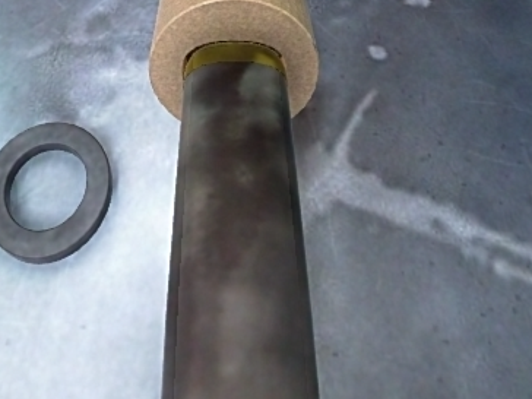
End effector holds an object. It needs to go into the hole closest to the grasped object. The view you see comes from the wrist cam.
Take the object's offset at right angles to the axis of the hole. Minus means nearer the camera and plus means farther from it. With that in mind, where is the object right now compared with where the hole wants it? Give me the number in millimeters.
-3 mm
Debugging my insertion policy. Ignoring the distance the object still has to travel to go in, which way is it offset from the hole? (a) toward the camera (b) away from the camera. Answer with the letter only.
a
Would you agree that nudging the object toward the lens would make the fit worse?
Yes
